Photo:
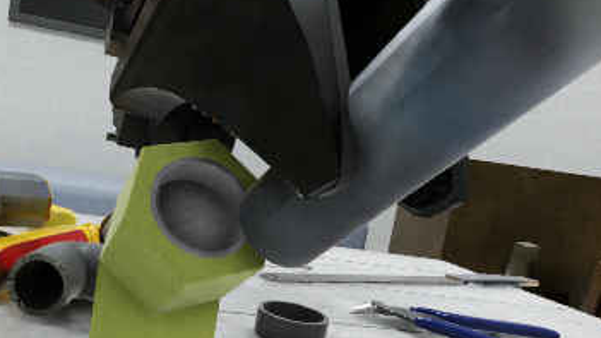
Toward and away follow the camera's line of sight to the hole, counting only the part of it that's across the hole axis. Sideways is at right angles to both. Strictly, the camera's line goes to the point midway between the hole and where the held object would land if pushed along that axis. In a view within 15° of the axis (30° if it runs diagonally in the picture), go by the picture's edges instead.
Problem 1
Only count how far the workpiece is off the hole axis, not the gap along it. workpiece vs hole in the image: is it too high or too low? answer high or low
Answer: low
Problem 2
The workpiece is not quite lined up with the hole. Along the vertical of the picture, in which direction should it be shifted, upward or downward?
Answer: Upward
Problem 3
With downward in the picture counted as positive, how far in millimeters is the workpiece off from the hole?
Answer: +18.6 mm
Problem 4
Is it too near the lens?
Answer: No
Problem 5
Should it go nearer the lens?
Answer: Yes
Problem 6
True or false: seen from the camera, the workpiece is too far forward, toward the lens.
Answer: False
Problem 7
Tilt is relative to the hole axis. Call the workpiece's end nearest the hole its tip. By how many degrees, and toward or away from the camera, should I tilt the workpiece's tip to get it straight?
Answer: 6 degrees, away from the camera.
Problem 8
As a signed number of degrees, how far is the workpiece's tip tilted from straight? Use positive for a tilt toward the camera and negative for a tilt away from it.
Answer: +6°
